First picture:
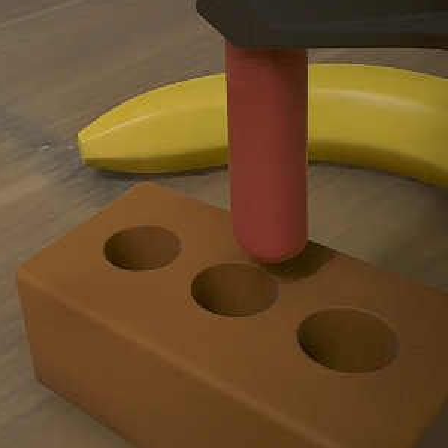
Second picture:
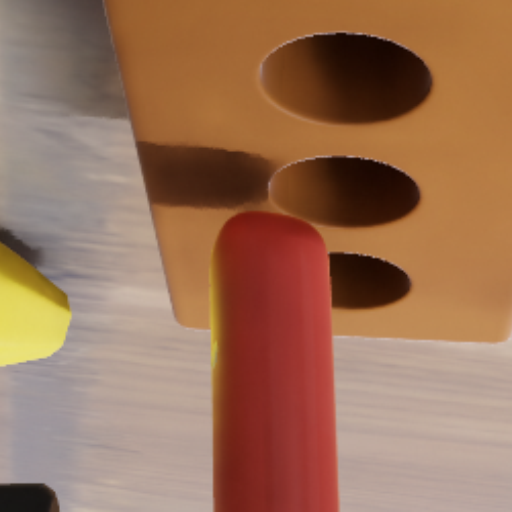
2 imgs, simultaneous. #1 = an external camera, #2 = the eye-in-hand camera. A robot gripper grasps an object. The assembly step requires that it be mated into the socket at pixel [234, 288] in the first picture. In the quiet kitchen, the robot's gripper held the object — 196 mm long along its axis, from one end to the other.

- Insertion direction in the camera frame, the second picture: [0.07, -0.77, 0.63]
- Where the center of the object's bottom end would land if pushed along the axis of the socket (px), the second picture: [270, 180]
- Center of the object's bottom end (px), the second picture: [268, 222]
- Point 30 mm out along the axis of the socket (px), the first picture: [236, 178]
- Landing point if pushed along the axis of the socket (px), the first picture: [268, 272]
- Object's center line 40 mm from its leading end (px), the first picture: [277, 95]

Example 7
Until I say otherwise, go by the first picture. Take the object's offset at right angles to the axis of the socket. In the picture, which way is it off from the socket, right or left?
right

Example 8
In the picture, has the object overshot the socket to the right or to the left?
It has overshot to the right.
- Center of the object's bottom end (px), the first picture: [269, 251]
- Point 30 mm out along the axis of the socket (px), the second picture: [337, 420]
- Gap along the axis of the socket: 6 mm
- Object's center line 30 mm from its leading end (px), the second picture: [254, 458]

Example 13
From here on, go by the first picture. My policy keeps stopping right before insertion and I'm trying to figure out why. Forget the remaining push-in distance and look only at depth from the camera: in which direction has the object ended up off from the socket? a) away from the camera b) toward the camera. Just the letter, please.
a

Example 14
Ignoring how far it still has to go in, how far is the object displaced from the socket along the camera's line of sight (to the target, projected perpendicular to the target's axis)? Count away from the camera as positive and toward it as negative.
+6 mm
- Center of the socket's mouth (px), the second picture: [343, 194]

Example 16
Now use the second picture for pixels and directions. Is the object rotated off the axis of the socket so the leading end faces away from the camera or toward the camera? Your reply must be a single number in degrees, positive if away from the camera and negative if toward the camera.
1

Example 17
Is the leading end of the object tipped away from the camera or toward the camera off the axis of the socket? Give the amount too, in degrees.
Away, 1°
